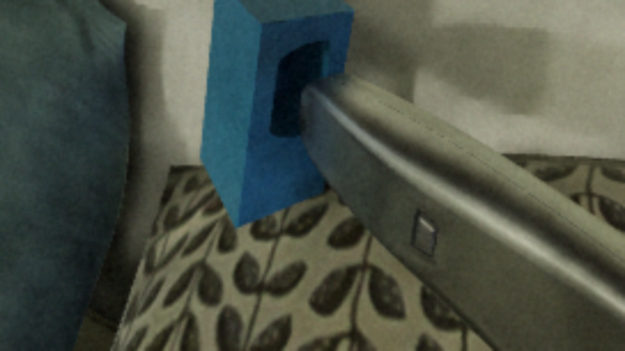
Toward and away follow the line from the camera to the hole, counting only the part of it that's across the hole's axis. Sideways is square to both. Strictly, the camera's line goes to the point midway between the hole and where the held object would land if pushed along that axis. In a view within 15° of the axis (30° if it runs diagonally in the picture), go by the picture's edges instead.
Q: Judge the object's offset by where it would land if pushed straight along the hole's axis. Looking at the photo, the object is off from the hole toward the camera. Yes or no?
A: No

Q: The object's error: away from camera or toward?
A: Away from the camera.

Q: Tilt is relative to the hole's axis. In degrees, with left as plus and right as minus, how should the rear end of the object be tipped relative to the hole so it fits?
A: +6°
